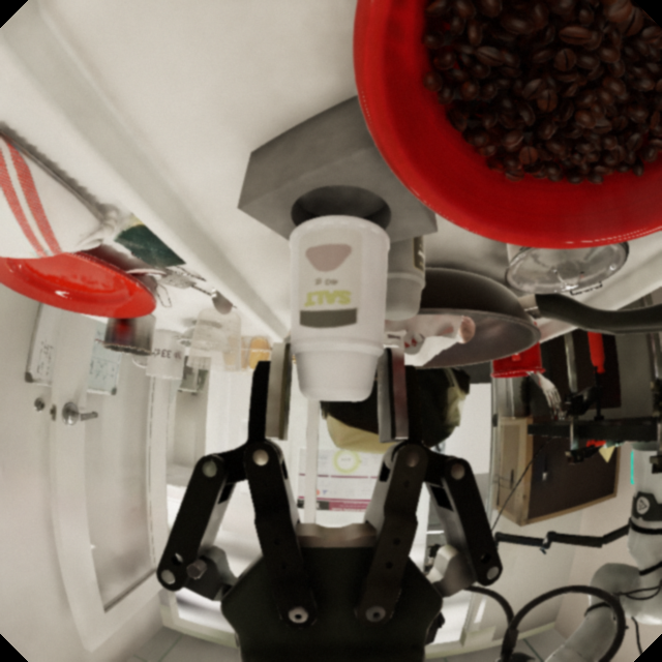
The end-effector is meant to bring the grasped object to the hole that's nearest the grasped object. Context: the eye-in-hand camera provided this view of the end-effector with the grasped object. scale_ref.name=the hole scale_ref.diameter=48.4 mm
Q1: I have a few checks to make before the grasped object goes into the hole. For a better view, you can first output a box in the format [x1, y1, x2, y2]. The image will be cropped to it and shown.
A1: [210, 80, 550, 420]
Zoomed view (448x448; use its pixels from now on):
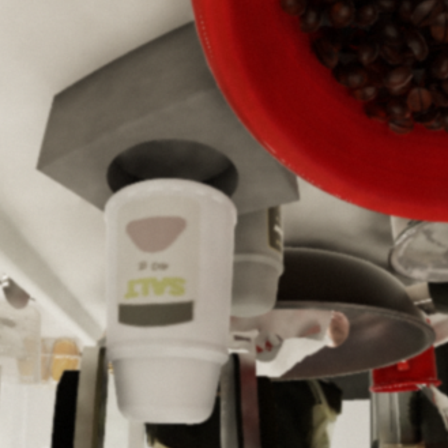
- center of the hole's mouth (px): (172, 181)
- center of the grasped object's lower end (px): (170, 214)
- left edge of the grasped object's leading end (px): (105, 213)
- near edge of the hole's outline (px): (173, 138)
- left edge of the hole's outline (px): (107, 180)
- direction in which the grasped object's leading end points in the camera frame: [0.03, -0.97, 0.23]
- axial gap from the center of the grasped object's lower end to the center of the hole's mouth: 14.6 mm
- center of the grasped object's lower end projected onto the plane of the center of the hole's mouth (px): (171, 181)
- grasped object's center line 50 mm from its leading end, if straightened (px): (166, 356)
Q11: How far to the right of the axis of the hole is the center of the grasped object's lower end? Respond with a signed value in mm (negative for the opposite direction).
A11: -0.4
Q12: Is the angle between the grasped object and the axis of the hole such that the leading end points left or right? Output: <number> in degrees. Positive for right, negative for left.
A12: 0
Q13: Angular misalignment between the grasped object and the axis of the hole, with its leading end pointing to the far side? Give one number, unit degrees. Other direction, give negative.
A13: -1
